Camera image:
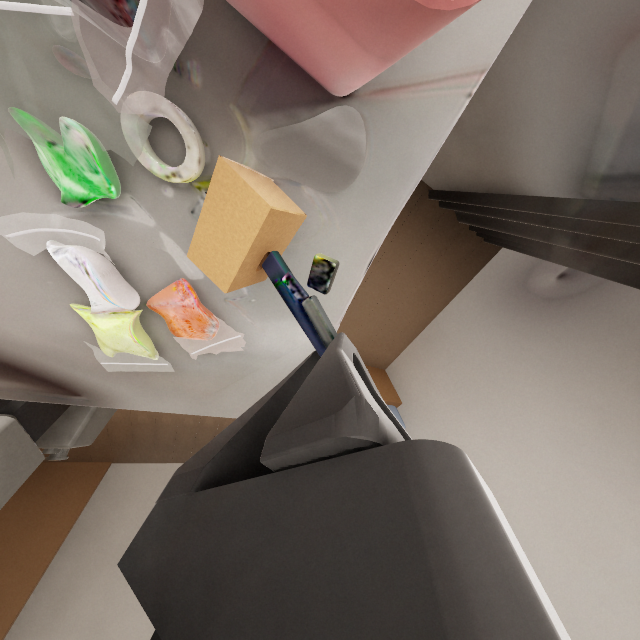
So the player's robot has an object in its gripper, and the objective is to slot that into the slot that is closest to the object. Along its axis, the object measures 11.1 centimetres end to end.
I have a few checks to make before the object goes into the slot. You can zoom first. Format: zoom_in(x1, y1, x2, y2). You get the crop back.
zoom_in(240, 220, 380, 360)
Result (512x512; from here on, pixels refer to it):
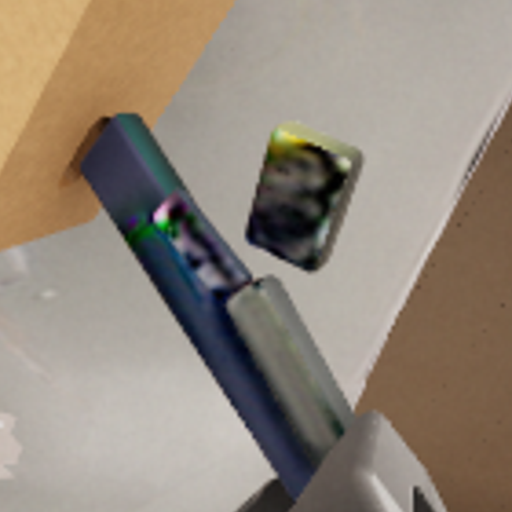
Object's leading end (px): (105, 136)
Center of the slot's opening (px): (86, 152)
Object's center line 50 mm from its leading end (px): (271, 400)
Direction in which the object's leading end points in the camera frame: [-0.53, -0.85, 0.03]
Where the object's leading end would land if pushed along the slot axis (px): (94, 125)
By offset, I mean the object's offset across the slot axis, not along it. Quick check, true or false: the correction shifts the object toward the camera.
False
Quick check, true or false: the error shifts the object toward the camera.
True
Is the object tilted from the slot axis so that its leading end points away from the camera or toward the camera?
Away
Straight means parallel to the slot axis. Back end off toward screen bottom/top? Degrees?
Toward screen bottom, 13°
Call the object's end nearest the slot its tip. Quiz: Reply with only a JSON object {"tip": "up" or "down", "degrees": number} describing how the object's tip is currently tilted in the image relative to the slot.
{"tip": "up", "degrees": 13}
